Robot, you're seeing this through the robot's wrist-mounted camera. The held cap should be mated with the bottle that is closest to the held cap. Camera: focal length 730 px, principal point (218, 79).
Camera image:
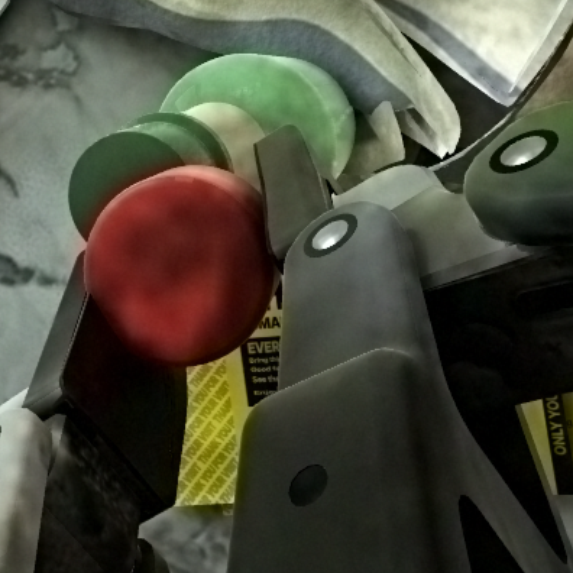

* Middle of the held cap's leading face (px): (196, 250)
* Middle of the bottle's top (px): (129, 198)
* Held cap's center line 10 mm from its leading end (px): (180, 267)
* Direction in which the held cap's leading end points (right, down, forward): [0.19, 0.00, 0.98]
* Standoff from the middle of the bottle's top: 2.9 mm
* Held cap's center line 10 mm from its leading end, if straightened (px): (180, 268)
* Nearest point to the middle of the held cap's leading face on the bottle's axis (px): (123, 201)
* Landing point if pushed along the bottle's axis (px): (201, 246)

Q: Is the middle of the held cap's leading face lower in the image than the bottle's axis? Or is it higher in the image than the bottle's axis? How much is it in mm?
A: 7.1 mm lower

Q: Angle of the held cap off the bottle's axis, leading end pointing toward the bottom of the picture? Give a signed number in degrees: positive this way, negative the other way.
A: 0

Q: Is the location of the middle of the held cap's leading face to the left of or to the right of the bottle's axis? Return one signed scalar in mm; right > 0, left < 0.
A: 11.4

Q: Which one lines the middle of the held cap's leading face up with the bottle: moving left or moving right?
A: Left
